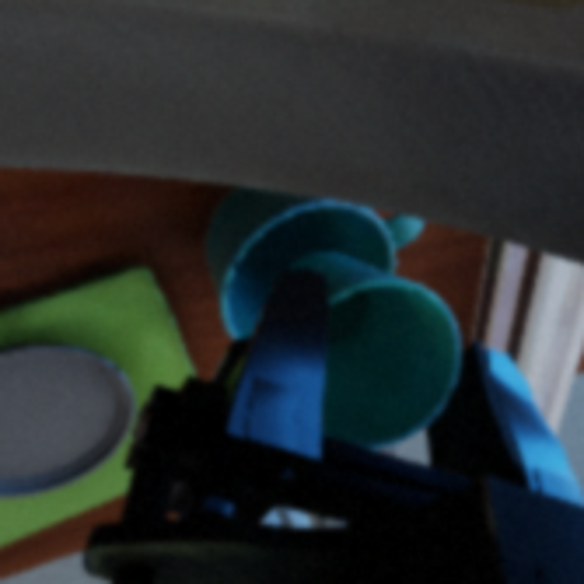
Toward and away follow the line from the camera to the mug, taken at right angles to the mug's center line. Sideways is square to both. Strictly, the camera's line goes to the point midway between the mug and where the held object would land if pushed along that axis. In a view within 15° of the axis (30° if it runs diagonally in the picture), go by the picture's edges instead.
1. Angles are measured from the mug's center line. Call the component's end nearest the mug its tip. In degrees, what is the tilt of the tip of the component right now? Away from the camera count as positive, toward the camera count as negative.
+20°
